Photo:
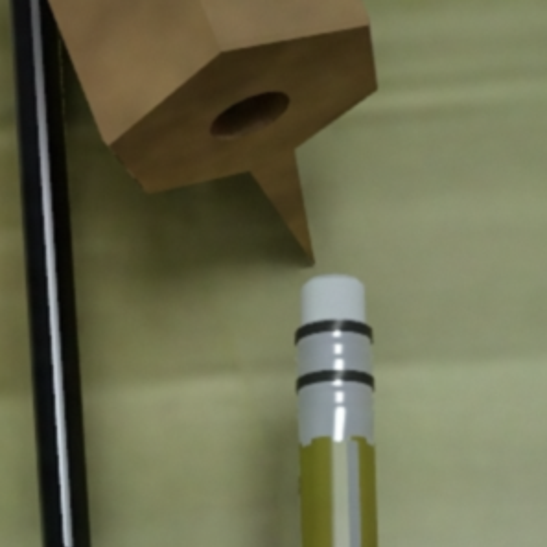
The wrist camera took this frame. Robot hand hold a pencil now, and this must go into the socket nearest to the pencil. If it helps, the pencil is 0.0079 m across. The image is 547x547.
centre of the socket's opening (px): [249, 116]
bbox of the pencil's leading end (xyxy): [300, 271, 364, 295]
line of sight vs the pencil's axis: 69 degrees
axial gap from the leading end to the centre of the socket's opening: 17.8 mm
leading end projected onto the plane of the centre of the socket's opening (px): [269, 128]
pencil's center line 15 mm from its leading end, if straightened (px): [386, 417]

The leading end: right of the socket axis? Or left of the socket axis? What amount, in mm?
1.4 mm right

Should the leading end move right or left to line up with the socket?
left

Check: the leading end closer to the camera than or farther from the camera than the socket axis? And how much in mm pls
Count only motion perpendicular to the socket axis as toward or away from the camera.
5.0 mm farther

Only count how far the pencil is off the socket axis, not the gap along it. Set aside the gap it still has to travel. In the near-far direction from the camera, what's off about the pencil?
It's too far from the camera.

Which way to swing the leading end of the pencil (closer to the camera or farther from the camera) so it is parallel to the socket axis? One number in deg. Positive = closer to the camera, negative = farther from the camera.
9
